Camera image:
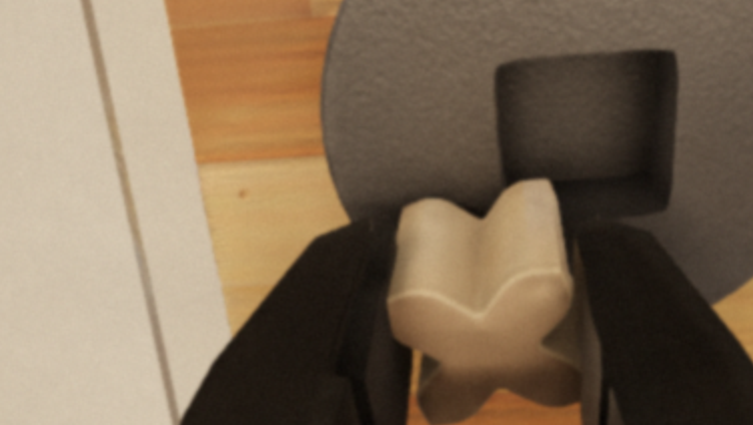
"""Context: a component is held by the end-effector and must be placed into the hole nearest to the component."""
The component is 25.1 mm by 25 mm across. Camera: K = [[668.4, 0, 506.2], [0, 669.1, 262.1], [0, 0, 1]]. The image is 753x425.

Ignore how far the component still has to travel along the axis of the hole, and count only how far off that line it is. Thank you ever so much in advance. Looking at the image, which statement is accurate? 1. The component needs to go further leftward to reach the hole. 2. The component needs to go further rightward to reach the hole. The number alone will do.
2
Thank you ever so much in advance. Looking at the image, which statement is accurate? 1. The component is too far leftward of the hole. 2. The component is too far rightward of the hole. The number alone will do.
1
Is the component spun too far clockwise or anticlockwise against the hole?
anticlockwise
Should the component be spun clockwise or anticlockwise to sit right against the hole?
clockwise
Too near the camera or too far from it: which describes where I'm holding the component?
Too far from it.
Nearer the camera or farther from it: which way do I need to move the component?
Nearer the camera.
